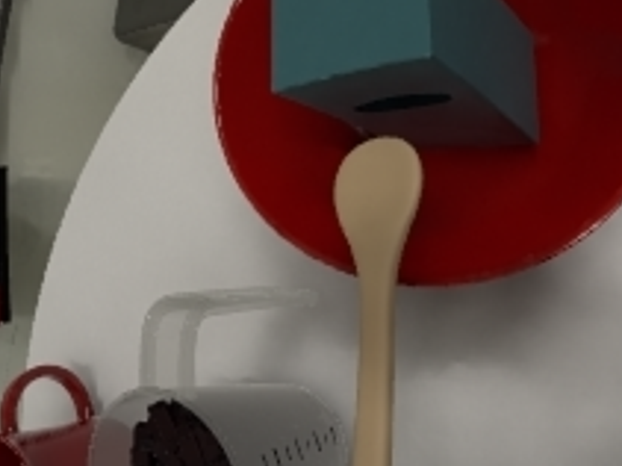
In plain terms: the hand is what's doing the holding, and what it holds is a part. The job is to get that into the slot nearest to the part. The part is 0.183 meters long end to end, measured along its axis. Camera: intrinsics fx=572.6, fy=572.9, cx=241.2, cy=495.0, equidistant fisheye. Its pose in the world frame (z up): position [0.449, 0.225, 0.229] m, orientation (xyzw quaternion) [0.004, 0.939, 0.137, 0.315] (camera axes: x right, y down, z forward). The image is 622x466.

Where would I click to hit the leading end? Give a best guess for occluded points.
(375, 141)
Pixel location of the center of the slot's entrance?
(400, 102)
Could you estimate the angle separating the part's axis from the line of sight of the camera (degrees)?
61
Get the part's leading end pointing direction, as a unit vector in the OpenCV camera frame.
[0.04, -0.99, -0.12]
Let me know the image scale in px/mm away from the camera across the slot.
1.1
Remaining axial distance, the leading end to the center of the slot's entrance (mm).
15.1 mm
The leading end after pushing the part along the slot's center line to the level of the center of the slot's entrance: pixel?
(375, 95)
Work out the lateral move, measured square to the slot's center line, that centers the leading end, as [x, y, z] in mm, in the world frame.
[-5.0, 0.7, -7.9]
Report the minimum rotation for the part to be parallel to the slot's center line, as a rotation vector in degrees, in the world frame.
[-11, 1, -6]
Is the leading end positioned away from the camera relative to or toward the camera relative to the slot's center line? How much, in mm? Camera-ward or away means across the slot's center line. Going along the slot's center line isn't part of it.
Unclear from this view: probably between 8.0 mm toward and 4.0 mm away. I'd look again from closer, or from another side.
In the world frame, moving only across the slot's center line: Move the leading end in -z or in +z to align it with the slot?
-z
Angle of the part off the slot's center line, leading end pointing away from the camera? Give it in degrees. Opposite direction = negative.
13
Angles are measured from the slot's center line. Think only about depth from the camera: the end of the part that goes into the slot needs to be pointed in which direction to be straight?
Toward the camera
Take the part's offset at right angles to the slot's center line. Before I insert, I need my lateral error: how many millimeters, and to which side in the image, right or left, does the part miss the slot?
7.6 mm, left
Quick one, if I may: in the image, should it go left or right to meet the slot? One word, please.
right
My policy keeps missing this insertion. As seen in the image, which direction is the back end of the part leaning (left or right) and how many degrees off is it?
Right, 2 degrees
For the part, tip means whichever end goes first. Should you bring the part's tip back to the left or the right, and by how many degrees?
The right, 2°
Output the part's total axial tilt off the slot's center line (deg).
13
